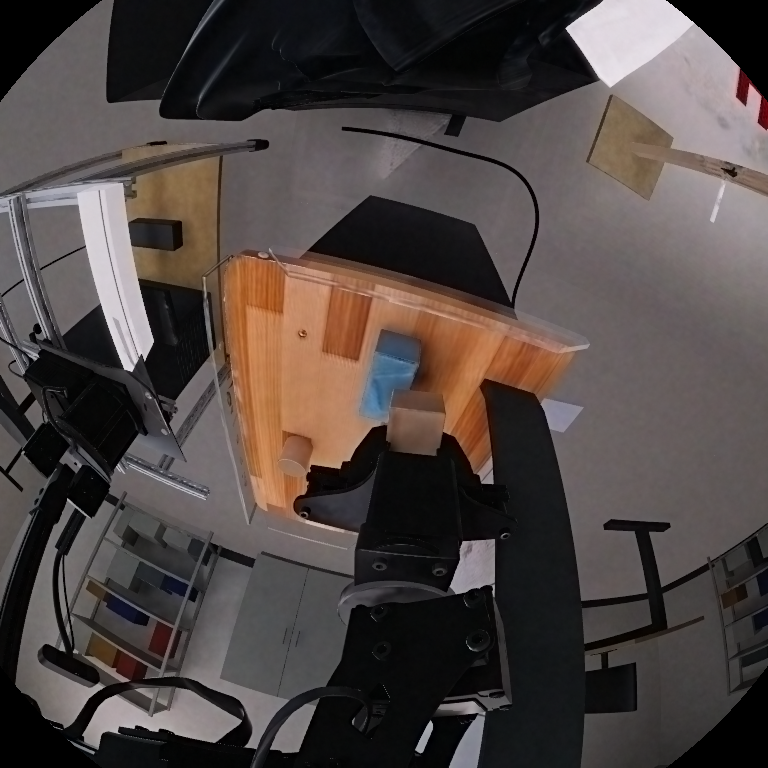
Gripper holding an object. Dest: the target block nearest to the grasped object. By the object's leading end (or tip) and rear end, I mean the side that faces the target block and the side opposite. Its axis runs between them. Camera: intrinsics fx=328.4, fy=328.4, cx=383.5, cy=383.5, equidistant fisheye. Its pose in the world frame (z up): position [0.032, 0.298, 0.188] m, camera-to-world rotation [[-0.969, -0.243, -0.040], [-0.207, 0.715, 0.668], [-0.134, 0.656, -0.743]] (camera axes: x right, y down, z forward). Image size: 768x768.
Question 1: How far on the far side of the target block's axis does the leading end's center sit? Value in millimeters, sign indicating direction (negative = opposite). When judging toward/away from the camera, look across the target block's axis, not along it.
7.5
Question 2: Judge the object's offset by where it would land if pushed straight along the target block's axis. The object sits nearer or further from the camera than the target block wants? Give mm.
Further, 7.5 mm.
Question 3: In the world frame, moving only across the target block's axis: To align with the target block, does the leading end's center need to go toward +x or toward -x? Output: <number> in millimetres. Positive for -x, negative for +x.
-21.5
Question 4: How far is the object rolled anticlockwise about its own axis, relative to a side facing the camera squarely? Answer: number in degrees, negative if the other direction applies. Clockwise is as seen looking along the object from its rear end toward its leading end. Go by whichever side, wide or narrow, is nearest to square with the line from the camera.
-4
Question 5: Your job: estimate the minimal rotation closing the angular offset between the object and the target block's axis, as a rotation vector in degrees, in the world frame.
[-22, -4, 0]
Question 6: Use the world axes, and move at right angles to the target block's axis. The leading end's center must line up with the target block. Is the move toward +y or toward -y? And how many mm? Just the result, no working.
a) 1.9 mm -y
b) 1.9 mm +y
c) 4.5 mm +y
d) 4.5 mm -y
d
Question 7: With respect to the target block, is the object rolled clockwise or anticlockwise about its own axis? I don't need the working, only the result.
Anticlockwise
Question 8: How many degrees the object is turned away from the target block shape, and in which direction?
11° counterclockwise
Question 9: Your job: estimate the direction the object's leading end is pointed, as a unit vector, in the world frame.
[-0.06, 0.37, -0.93]
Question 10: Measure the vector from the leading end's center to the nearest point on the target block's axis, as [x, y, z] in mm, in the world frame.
[21.5, -4.5, 0.0]
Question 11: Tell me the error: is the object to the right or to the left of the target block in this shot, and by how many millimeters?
To the right, 20.6 millimeters
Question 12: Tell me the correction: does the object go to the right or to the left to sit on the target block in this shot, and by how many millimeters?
To the left, 20.6 millimeters
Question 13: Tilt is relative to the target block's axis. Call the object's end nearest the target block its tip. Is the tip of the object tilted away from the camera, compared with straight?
Yes
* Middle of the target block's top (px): (385, 392)
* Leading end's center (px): (412, 436)
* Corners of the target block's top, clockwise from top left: (374, 351), (420, 363), (395, 426), (356, 416)
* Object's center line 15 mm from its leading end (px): (411, 448)
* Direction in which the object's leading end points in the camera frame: [0.11, -0.33, 0.94]
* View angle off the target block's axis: 43 deg
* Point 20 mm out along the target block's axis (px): (381, 414)
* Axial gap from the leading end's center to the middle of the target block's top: 27.8 mm
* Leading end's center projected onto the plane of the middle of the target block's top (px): (415, 404)
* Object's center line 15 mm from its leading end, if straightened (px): (410, 455)
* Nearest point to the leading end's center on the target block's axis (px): (379, 423)
